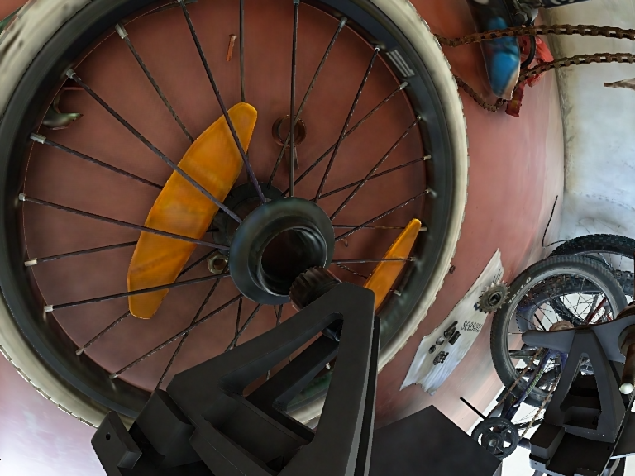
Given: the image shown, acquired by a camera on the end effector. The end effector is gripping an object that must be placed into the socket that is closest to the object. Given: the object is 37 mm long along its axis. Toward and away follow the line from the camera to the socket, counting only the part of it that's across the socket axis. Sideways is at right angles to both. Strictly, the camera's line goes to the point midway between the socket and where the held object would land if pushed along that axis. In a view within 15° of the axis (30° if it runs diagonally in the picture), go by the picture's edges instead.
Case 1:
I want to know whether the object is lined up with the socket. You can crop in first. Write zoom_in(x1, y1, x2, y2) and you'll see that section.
zoom_in(210, 190, 370, 350)
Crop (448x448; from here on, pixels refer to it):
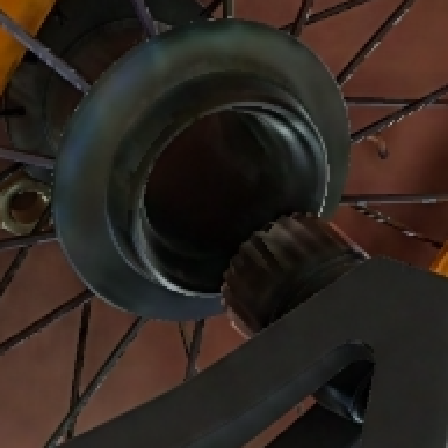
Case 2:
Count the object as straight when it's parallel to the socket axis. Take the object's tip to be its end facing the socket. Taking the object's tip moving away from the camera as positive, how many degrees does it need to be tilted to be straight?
11°
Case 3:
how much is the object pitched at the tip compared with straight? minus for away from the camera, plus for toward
+11°
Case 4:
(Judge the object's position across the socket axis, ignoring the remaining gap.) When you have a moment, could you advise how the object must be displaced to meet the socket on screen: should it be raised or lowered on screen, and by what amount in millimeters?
Raised, 3.5 mm
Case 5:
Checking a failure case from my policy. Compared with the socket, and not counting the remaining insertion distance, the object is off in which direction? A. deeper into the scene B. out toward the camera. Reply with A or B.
A
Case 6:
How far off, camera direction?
9.3 mm too far from the camera.
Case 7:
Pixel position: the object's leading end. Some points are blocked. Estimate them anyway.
(274, 266)
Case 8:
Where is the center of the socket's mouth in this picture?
(235, 201)
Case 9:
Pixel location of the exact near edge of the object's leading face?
(241, 237)
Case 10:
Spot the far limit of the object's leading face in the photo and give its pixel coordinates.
(302, 291)
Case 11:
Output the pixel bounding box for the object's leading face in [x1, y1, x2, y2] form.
[216, 208, 326, 320]
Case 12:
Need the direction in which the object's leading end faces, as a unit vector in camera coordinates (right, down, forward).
[-0.60, -0.45, 0.66]
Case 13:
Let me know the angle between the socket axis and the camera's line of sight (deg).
36°
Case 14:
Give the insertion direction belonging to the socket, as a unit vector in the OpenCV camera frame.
[-0.51, -0.33, 0.80]
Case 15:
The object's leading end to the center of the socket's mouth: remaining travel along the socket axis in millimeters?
8.1 mm
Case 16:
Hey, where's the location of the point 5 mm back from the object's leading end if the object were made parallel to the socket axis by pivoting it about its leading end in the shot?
(288, 280)
